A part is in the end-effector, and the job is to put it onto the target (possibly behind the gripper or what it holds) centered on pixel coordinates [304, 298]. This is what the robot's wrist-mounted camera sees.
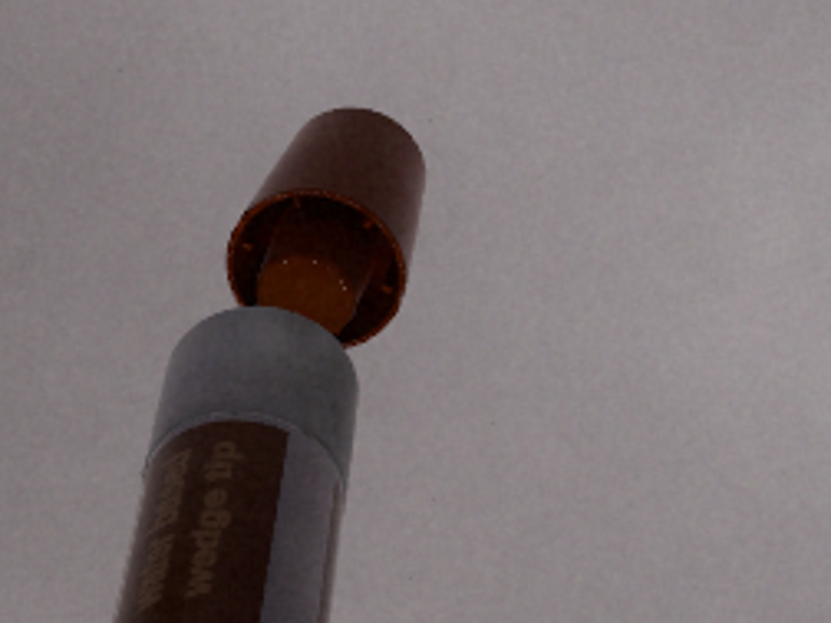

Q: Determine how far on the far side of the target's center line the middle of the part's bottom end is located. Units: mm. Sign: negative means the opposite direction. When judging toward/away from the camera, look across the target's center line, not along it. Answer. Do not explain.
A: -3
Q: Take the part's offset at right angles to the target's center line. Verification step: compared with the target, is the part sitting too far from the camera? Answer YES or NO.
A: NO
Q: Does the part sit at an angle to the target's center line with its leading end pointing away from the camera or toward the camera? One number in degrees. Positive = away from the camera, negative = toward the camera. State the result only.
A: -1.5
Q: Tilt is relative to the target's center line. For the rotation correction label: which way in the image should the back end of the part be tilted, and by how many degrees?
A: Left, 7.1°
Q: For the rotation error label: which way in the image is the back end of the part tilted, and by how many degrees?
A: Right, 7.1°
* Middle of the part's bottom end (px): [261, 385]
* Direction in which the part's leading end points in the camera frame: [0.15, -0.60, 0.79]
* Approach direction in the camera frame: [0.26, -0.54, 0.80]
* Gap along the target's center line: 22 mm
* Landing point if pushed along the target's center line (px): [307, 272]
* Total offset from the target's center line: 3 mm
